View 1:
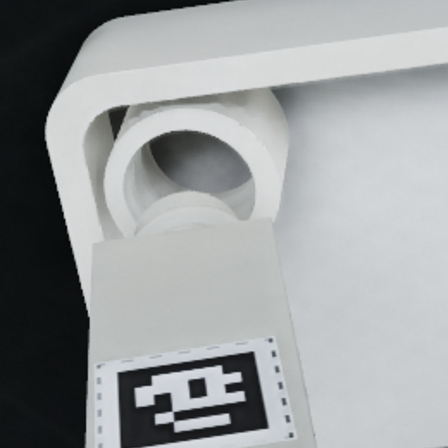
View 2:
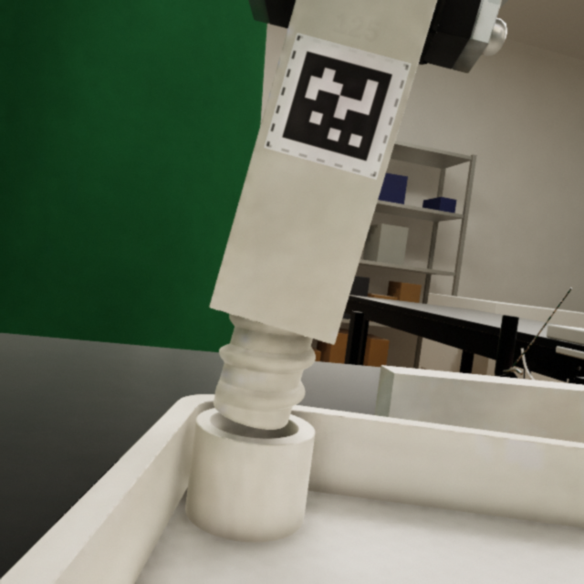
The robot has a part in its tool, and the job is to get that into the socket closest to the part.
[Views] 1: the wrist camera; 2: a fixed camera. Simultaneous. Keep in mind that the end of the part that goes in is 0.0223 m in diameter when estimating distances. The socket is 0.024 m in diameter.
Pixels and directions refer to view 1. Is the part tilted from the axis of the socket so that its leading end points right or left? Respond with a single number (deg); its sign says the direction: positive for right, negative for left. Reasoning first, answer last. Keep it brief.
Leading end at (188, 238)
50 mm back along its center line: (200, 383)
If it were straight, that would be at (150, 385)
The difference has a component of 48.1 px right
At about 6.41 px/mm, that's 48.1 / 6.41 = 7.5 mm
Its rear end leans asin(7.5 / 50) = 9° that way, so its leading end points left
So: -9

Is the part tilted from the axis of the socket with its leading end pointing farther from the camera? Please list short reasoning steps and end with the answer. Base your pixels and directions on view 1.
Leading end at (188, 238)
50 mm back along its center line: (200, 383)
If it were straight, that would be at (150, 385)
The difference has a component of 12.9 px closer to the camera
At about 5.34 px/mm, that's 12.9 / 5.34 = 2.4 mm
Its rear end leans asin(2.4 / 50) = 3° that way, so its leading end points farther from the camera
So: Yes

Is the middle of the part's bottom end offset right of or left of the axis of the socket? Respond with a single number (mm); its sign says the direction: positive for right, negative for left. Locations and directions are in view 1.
+2.1

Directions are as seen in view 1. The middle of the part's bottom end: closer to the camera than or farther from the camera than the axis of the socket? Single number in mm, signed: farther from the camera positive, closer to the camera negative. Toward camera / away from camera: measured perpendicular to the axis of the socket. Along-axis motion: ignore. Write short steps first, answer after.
View 1: leading end at (188, 238), socket at (189, 191)
View 2: leading end at (249, 414), socket at (254, 422)
Let g be the gap along the axis, d the offset away from view 1's camera, and s the offset to the right in view 1
s ≈ 2.1 mm
In view 1 it looks 8.5 mm out along the axis: 0.45 g + 0.89 d - 0.01 s = 8.5
In view 2 it looks 1.9 mm out along the axis: 0.96 g - 0.26 d - 0.13 s = 1.9
Solving: g = 4.3 mm, d = 7.4 mm
So: +7.4
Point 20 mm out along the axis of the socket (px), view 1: (175, 241)
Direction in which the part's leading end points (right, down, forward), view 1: [-0.01, -0.48, 0.88]
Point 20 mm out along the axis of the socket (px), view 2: (263, 351)
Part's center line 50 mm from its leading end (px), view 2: (303, 229)
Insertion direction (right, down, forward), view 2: [-0.13, 0.99, 0.04]
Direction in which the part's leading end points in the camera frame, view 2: [-0.28, 0.96, 0.06]
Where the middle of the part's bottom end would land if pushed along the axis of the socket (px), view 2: (247, 430)
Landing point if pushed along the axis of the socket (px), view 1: (190, 228)

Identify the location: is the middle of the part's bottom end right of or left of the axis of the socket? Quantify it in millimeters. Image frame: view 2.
Left, 1.6 mm

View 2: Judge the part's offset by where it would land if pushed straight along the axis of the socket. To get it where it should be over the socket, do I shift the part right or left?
right
